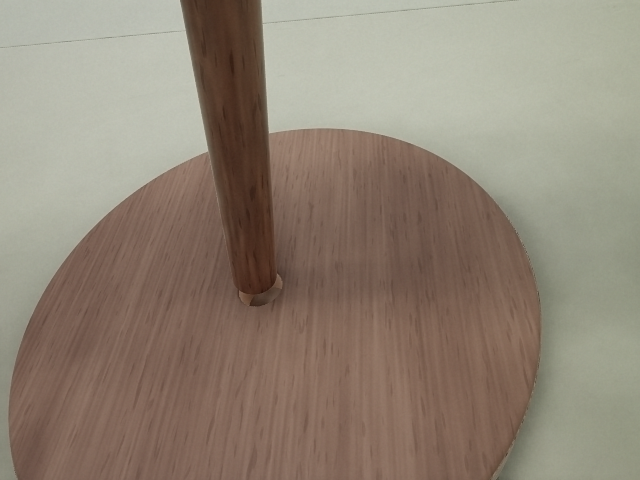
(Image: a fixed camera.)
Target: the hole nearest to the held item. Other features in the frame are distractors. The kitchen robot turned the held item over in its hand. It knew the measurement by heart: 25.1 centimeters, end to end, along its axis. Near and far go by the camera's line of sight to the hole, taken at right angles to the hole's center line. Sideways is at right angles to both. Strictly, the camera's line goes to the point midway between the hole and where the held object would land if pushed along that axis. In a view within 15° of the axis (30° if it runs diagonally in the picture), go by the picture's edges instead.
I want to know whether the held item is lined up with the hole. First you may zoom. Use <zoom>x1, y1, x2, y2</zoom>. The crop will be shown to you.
<zoom>130, 150, 340, 360</zoom>
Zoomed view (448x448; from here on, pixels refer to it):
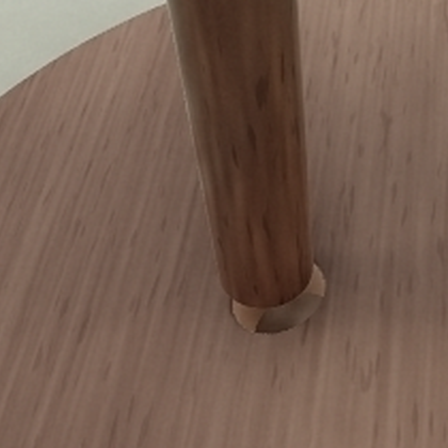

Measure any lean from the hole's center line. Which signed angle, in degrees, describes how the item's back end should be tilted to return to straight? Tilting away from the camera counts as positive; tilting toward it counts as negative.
+7.0°

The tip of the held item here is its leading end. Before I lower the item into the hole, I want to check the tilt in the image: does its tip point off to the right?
No

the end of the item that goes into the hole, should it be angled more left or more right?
right

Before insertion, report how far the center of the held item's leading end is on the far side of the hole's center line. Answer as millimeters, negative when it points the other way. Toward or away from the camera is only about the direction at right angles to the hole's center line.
-0.7

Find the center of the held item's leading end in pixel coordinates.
(266, 271)

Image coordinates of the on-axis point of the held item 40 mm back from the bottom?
(236, 33)

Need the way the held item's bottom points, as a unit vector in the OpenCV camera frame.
[-0.04, 0.64, 0.77]

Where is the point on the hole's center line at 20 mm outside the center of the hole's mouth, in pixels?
(227, 193)

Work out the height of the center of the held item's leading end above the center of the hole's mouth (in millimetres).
5.2 mm

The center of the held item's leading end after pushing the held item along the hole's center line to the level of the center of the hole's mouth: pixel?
(277, 294)
